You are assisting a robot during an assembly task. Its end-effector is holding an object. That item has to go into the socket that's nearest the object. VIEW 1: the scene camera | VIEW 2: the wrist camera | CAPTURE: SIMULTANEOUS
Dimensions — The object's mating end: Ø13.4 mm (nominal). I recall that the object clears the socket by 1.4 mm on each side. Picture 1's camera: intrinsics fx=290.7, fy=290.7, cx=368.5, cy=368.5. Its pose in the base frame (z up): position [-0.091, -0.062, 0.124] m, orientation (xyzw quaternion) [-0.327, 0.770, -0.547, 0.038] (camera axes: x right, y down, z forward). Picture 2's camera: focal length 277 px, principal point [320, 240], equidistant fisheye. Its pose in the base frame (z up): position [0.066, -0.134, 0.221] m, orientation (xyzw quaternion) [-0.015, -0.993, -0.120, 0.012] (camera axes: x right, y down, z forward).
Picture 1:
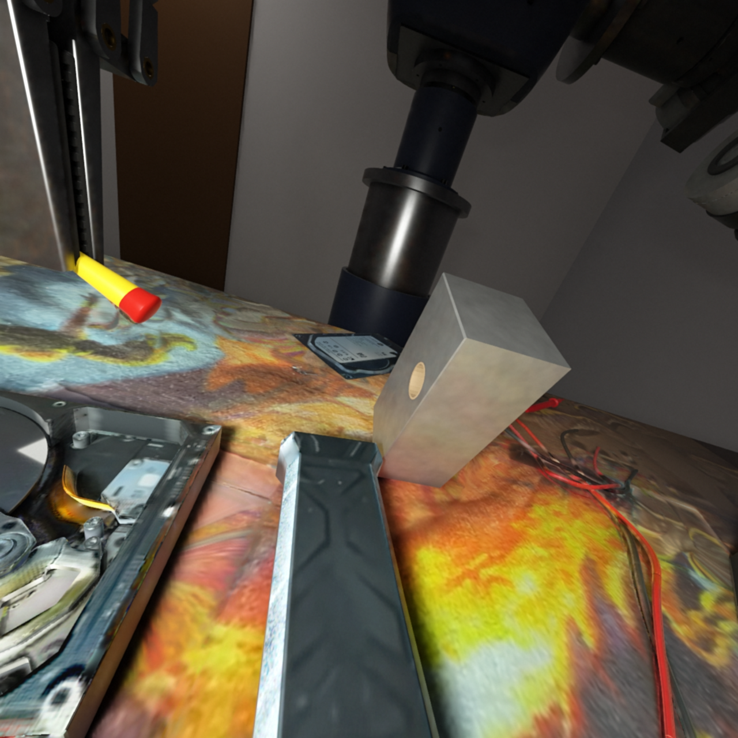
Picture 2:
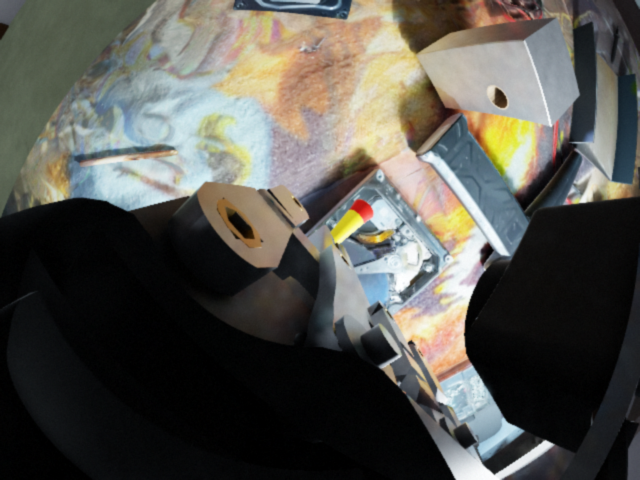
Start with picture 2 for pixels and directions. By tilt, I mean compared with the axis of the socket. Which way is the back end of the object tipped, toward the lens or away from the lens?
Toward the lens

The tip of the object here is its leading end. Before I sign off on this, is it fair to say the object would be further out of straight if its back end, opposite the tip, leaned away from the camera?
No
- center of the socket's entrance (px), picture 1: [416, 380]
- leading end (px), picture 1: [152, 312]
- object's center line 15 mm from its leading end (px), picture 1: [114, 286]
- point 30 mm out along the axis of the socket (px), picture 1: [356, 365]
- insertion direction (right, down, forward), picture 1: [0.95, 0.25, 0.18]
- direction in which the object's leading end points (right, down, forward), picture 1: [0.72, 0.61, 0.33]
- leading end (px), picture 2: [365, 207]
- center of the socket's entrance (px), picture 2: [497, 97]
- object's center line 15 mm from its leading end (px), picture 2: [348, 224]
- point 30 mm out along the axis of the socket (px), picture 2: [470, 119]
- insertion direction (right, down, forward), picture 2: [0.77, -0.63, -0.13]
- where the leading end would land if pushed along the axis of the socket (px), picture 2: [498, 98]
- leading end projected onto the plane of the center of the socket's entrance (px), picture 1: [416, 381]

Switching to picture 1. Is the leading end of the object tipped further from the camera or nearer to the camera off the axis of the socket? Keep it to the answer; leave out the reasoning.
further

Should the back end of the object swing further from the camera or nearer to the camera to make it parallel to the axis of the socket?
further
